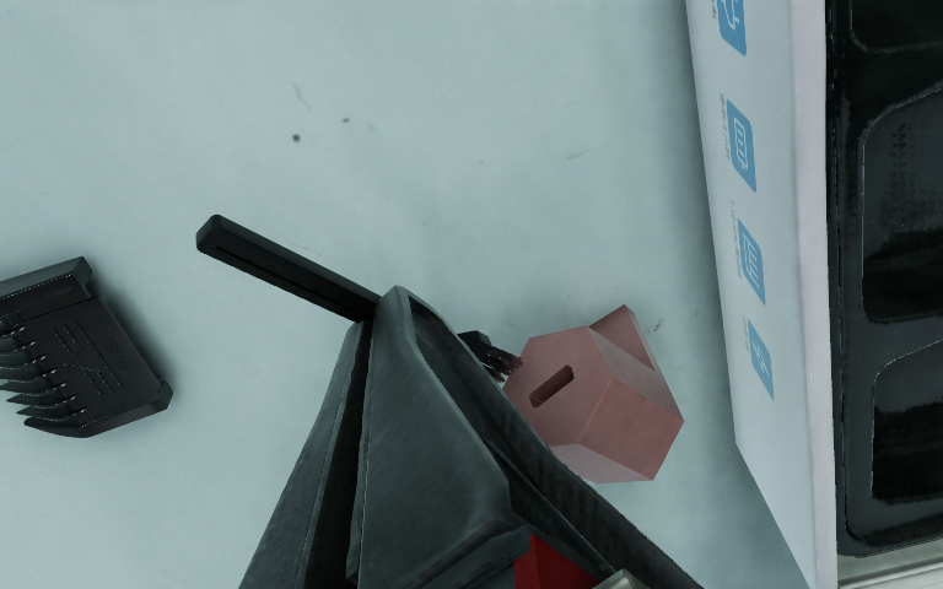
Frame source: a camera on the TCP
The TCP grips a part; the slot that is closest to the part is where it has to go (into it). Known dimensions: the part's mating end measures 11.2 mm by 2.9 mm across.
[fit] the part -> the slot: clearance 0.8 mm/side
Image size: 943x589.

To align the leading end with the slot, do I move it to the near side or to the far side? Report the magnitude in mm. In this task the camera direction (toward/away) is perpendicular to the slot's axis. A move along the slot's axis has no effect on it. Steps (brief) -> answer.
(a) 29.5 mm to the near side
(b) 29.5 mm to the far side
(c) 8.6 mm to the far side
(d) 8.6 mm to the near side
Leading end at [506, 375], slot at [551, 386]
Gap along the axis ≈ 5.7 mm
Pushed straight in, it lands at [521, 383]
Its miss has a component of 27.6 px to the far side
Scale that way ≈ 3.2 px/mm
Offset = 27.6 / 3.2 = 8.6 mm
So: d
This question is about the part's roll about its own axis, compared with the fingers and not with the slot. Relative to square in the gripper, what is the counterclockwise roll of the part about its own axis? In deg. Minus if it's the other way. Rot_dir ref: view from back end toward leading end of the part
-2
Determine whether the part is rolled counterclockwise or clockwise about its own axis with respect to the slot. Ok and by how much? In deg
clockwise, 2°
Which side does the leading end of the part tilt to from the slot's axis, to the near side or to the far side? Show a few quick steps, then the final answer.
Leading end at [506, 375]
50 mm back along its center line: [343, 296]
If it were straight, that would be at [342, 287]
The difference has a component of 4.8 px to the near side
At about 2.81 px/mm, that's 4.8 / 2.81 = 1.7 mm
Its back end leans asin(1.7 / 50) = 2° that way, so its leading end points to the far side
So: far side
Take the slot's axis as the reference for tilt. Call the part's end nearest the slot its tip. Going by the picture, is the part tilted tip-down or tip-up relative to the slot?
tip-up
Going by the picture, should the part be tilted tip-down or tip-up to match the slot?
tip-down
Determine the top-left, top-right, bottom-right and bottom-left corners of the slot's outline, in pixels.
[527, 395], [568, 362], [576, 377], [534, 410]
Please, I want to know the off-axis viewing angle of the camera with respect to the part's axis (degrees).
43°
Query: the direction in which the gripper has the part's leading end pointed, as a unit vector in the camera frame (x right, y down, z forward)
[0.65, 0.37, 0.67]
